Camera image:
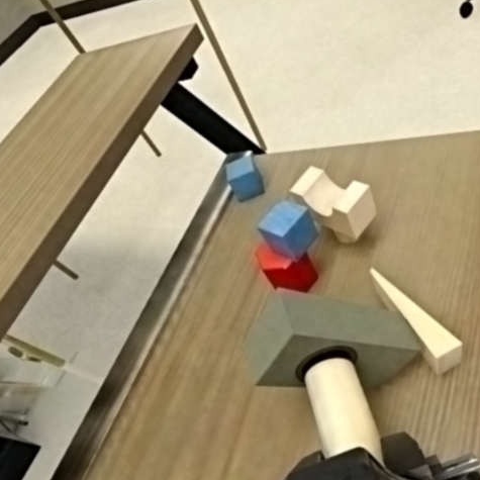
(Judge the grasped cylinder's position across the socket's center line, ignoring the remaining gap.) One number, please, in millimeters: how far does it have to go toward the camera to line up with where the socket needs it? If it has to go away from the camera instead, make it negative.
+3.2 mm
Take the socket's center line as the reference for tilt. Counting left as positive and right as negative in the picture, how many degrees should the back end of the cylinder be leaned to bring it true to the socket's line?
-2°
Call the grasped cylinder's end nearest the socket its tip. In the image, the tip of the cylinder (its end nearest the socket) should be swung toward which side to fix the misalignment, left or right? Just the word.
left
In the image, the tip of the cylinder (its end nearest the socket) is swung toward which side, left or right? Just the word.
right
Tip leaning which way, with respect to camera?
Away from the camera.
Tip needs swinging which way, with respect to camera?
Toward the camera.
